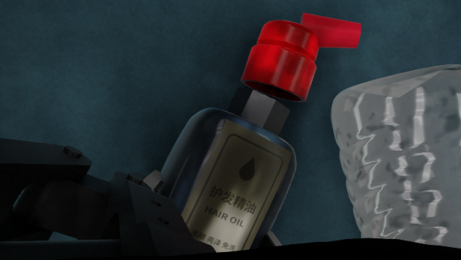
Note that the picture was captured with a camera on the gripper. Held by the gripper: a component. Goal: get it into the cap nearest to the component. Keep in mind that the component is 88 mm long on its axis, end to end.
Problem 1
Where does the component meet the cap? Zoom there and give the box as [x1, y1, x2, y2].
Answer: [130, 0, 390, 260]
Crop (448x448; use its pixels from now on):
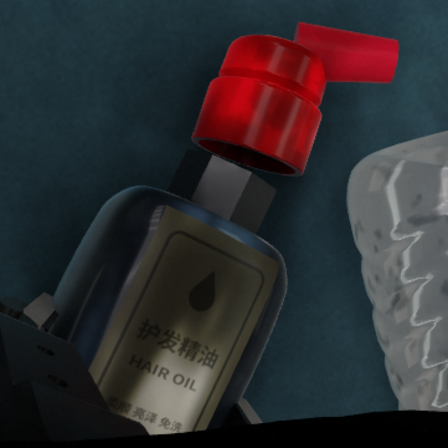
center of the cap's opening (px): [246, 157]
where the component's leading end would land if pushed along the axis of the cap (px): [239, 149]

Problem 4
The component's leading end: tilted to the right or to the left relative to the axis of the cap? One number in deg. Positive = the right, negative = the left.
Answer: 7
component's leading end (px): [231, 173]

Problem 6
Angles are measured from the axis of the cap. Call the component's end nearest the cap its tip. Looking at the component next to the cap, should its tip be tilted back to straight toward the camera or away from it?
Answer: Its tip should be tilted back toward the camera.
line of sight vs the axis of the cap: 81 degrees
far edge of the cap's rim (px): [243, 164]
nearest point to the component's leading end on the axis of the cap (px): [238, 179]
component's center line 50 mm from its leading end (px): [145, 352]
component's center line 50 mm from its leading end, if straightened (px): [169, 359]
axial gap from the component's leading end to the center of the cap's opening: 6.4 mm

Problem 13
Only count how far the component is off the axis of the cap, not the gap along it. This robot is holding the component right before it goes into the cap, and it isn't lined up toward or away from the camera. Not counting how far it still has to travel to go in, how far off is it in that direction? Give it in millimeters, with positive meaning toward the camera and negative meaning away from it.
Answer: +8.7 mm

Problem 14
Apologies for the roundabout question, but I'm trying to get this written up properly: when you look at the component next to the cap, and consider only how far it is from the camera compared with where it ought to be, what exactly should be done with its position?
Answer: Move it farther from the camera
